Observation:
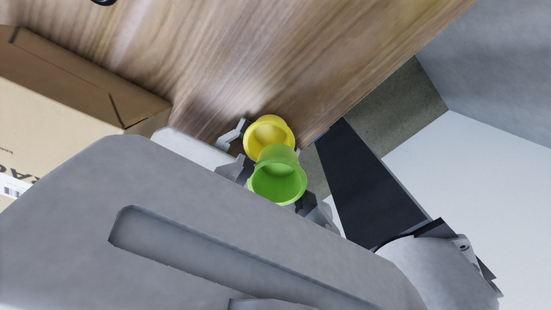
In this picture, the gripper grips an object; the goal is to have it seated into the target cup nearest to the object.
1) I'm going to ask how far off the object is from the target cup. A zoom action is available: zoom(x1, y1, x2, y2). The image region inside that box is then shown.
zoom(220, 70, 340, 190)
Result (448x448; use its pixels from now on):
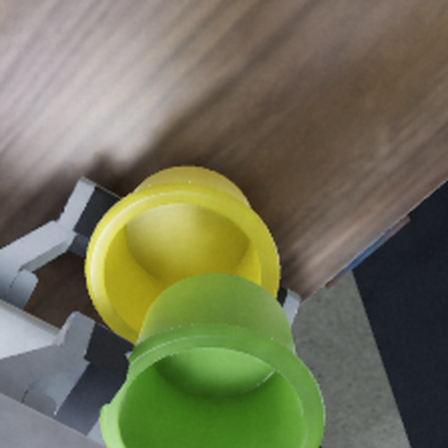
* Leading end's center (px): (216, 338)
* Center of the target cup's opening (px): (182, 278)
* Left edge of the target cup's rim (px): (102, 273)
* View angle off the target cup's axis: 26°
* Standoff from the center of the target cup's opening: 18 mm
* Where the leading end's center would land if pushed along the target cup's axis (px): (217, 306)
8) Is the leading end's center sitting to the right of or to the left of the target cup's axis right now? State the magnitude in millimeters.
Right, 10 mm
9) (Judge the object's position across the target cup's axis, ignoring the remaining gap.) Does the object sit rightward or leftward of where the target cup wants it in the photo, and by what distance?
Rightward, 10 mm
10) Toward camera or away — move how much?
8 mm toward the camera.
